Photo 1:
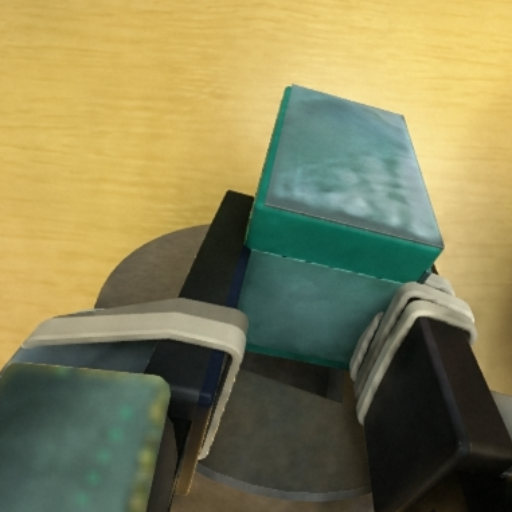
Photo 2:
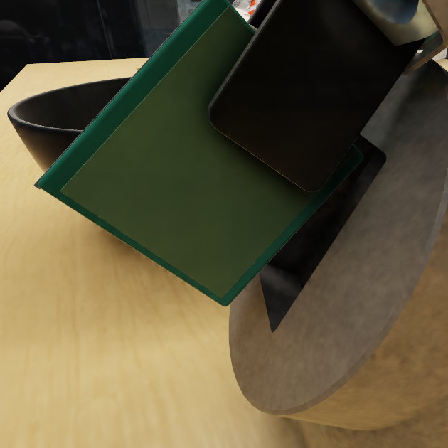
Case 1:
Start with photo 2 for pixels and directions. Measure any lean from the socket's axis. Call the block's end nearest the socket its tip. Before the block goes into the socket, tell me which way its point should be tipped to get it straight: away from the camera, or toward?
Toward
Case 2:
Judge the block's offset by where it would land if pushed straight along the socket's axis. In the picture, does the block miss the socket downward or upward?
It misses downward in the picture.
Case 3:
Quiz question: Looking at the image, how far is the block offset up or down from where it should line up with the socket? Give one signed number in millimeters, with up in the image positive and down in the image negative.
-1.5 mm
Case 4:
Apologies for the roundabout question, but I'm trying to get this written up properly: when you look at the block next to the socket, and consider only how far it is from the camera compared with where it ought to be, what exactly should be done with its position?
Move it closer to the camera
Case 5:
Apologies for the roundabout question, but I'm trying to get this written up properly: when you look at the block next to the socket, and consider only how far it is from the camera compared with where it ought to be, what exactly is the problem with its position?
It's too far from the camera
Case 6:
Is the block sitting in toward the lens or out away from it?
out
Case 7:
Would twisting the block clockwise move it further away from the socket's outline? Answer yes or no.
No
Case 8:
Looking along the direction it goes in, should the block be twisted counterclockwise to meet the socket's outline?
No.
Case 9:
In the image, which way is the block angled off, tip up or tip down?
Tip down
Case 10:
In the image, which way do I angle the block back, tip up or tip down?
Tip up
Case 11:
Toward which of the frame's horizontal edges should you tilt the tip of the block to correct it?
Toward the top edge
